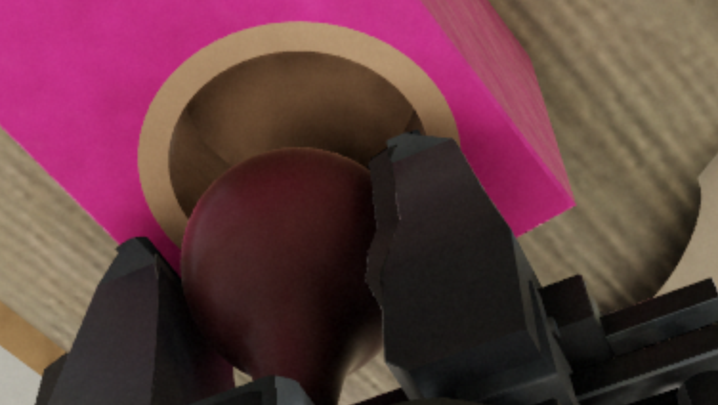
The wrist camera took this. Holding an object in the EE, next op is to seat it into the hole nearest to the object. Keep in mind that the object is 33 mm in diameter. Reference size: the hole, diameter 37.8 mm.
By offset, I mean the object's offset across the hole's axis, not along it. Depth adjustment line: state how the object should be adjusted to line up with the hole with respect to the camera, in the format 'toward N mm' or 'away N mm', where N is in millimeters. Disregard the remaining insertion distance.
toward 9 mm
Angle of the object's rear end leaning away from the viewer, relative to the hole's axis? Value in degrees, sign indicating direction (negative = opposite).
-1
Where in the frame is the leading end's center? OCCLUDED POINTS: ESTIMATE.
(297, 228)
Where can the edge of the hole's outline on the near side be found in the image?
(300, 50)
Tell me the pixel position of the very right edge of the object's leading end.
(398, 229)
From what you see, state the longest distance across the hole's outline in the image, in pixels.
261
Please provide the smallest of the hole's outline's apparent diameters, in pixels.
219
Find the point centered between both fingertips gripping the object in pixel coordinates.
(295, 240)
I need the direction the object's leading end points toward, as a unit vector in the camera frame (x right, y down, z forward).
[0.03, -0.53, 0.85]
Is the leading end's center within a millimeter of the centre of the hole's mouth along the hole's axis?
No
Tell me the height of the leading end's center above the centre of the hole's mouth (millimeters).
3
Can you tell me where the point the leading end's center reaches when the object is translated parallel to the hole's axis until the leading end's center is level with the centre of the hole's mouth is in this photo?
(298, 216)
